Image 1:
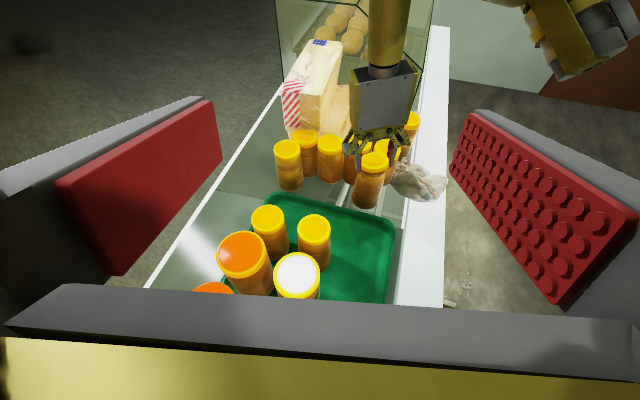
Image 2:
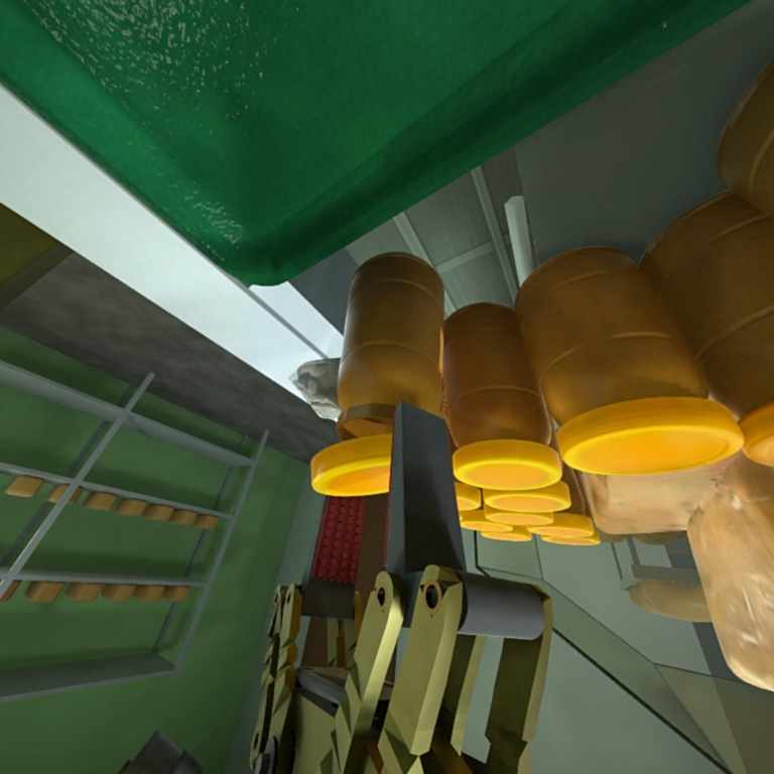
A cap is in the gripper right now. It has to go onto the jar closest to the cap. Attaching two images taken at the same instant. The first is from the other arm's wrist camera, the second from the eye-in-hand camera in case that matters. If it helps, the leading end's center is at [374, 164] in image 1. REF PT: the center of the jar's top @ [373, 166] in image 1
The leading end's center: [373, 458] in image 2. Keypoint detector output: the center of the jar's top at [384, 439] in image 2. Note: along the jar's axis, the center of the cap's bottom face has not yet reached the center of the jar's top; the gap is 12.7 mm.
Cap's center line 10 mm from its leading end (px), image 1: [374, 160]
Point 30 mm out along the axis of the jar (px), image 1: [376, 156]
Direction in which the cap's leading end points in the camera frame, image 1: [0.13, 0.74, 0.66]
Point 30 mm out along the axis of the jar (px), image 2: [376, 499]
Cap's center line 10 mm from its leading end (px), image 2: [376, 479]
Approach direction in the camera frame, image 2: [0.12, -0.83, 0.54]
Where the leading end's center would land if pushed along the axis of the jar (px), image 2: [377, 434]
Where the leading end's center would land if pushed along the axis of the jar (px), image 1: [372, 168]

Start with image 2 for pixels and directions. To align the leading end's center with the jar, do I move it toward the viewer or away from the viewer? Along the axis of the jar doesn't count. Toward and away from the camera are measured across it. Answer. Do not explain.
Away

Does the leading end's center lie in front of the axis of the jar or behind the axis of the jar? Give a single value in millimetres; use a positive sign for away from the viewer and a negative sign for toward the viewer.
-5.4

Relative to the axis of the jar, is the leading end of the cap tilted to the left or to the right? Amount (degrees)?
15 deg left

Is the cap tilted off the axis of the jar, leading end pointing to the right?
No

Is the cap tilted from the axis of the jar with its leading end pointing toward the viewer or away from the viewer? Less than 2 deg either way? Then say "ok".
ok

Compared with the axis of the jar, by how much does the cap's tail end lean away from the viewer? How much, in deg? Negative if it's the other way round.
0
